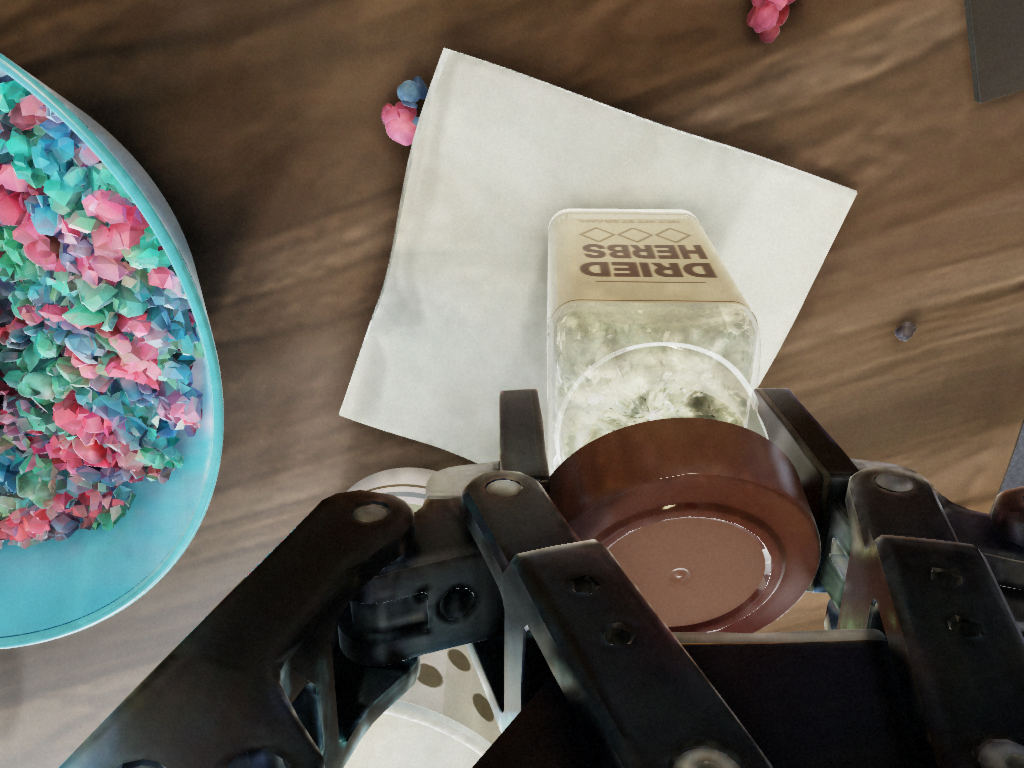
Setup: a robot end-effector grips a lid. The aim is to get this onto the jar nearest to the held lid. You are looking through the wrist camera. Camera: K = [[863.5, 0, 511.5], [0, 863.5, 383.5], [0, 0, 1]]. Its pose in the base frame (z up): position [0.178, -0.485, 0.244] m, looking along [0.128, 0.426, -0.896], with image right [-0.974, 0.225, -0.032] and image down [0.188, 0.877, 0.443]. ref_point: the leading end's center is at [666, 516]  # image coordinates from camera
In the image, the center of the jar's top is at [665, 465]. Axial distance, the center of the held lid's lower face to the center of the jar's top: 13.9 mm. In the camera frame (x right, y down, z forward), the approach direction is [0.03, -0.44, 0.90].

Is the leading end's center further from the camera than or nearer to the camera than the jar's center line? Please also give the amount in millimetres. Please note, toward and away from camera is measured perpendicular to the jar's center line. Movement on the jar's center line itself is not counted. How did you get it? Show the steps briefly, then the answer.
Leading end at [666, 516], jar at [665, 465]
Gap along the axis ≈ 13.9 mm
Pushed straight on, it lands at [656, 472]
Its miss has a component of 5.3 px further from the camera
Scale that way ≈ 4.65 px/mm
Offset = 5.3 / 4.65 = 1.1 mm
=> 1.1 mm further
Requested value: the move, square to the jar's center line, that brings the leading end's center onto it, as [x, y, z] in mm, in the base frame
[-1.7, -1.2, 0.0]
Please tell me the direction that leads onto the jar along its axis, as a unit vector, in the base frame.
[0.00, 0.00, -1.00]
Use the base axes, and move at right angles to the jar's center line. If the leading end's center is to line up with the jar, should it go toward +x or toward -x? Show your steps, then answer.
Move to the right ≈ 1.8 mm, along [-1.00, -0.04, 0.00]
Move further from the camera ≈ -1.1 mm, along [-0.04, 1.00, 0.00]
x: 1.8 × -1.0 + -1.1 × -0.04 = -1.8 mm
=> -x
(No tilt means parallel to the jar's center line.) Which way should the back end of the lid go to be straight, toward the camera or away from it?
Toward the camera, by 13°.
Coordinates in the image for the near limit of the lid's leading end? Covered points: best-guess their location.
[643, 420]
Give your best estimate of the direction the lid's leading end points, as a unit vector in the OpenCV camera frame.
[-0.02, -0.63, 0.78]
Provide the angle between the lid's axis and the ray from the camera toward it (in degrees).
49
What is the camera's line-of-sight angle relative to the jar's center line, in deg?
33
